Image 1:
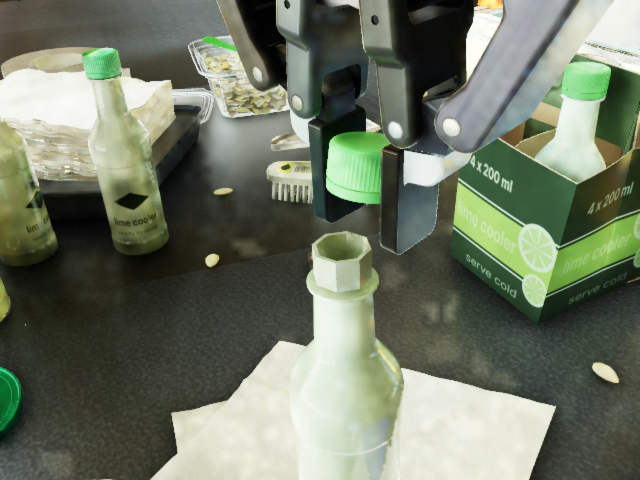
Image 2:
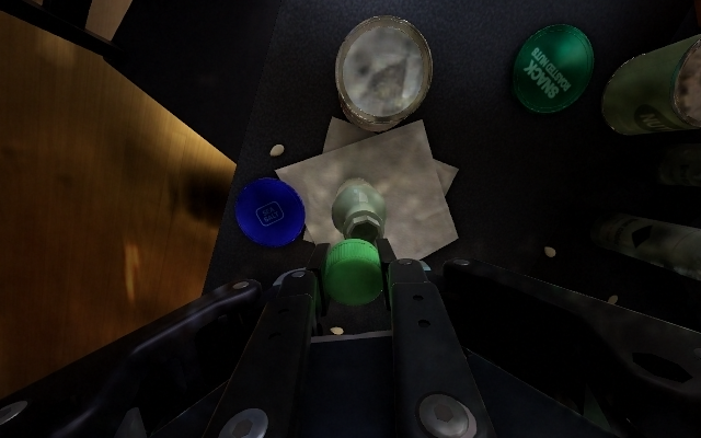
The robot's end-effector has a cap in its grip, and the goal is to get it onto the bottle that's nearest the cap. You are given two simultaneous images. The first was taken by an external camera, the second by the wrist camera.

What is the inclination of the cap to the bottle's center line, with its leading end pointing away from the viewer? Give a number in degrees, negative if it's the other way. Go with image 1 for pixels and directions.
-7
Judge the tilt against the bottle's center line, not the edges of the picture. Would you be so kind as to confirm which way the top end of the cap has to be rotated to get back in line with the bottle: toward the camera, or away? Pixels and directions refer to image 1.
Toward
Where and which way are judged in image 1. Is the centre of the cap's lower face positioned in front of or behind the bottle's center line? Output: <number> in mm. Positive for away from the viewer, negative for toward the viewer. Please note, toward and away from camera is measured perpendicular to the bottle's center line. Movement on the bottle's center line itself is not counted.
-1.8
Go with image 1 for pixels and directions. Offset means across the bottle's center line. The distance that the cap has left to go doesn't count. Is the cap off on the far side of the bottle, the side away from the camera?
No
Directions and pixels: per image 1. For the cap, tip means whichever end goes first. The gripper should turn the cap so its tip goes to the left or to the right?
So the tip goes to the right.
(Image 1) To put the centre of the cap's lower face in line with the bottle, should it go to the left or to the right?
Left
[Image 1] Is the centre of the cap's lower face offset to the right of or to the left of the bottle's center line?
Right
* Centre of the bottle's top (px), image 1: [341, 246]
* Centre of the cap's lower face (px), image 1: [365, 188]
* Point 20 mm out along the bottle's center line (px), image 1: [340, 196]
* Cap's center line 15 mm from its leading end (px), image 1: [370, 144]
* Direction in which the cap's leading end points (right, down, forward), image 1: [-0.07, 0.90, 0.43]
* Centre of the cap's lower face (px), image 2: [353, 262]
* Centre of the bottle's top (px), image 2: [365, 237]
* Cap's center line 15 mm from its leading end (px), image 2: [354, 282]
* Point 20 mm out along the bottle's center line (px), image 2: [367, 250]
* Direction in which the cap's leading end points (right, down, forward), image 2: [-0.02, -0.38, 0.92]
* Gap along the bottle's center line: 23.5 mm
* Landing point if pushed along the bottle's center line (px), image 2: [353, 245]
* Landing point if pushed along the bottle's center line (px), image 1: [365, 249]
